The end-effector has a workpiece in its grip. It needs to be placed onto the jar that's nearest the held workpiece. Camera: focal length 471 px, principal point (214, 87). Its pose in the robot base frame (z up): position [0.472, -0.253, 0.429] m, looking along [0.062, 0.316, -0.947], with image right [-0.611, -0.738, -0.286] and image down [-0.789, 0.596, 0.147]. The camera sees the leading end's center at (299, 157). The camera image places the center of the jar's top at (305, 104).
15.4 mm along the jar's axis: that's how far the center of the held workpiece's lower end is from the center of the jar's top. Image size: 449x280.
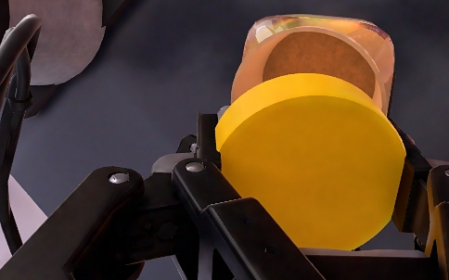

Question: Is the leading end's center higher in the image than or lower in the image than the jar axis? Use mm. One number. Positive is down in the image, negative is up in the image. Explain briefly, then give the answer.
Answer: Leading end at (299, 157), jar at (305, 104)
Gap along the axis ≈ 15.4 mm
Pushed straight on, it lands at (304, 145)
Its miss has a component of 41.0 px down in the image
Scale that way ≈ 2.77 px/mm
Offset = 41.0 / 2.77 = 14.8 mm
Answer: 14.8

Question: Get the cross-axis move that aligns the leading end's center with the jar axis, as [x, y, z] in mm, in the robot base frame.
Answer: [11.5, -9.3, 0.0]

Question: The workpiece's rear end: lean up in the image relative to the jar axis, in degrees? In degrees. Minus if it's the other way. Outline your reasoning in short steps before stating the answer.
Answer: Leading end at (299, 157)
10 mm back along its center line: (305, 175)
If it were straight, that would be at (295, 167)
The difference has a component of 7.6 px down in the image
At about 3.16 px/mm, that's 7.6 / 3.16 = 2.4 mm
Its rear end leans asin(2.4 / 10) = 14° that way, so its leading end points up in the image
Answer: -14

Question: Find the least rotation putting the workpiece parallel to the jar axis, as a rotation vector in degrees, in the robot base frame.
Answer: [-4, 22, 0]

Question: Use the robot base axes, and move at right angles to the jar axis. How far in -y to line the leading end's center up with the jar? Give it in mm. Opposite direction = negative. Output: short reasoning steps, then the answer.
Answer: Move right ≈ -0.2 mm, along [-0.64, -0.77, 0.00]
Move down in the image ≈ -14.8 mm, along [-0.77, 0.64, 0.00]
y: -0.2 × -0.77 + -14.8 × 0.64 = -9.3 mm
Answer: 9.3

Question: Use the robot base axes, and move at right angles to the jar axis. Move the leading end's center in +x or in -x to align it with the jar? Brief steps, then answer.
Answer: Move right ≈ -0.2 mm, along [-0.64, -0.77, 0.00]
Move down in the image ≈ -14.8 mm, along [-0.77, 0.64, 0.00]
x: -0.2 × -0.64 + -14.8 × -0.77 = 11.5 mm
Answer: +x
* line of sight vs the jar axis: 12°
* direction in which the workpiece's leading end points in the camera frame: [-0.01, -0.39, 0.92]
